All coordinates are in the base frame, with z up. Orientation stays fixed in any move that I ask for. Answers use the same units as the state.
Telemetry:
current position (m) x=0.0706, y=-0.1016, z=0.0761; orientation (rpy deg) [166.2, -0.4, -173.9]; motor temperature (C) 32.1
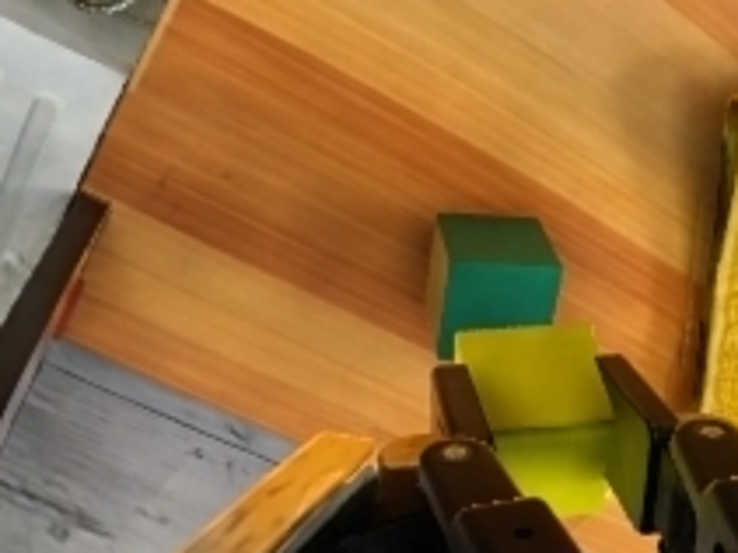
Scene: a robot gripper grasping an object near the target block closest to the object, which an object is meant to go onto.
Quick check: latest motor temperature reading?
32.1 C

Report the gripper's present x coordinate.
0.0706 m

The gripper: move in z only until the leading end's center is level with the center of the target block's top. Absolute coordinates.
x=0.0706, y=-0.1016, z=0.0478
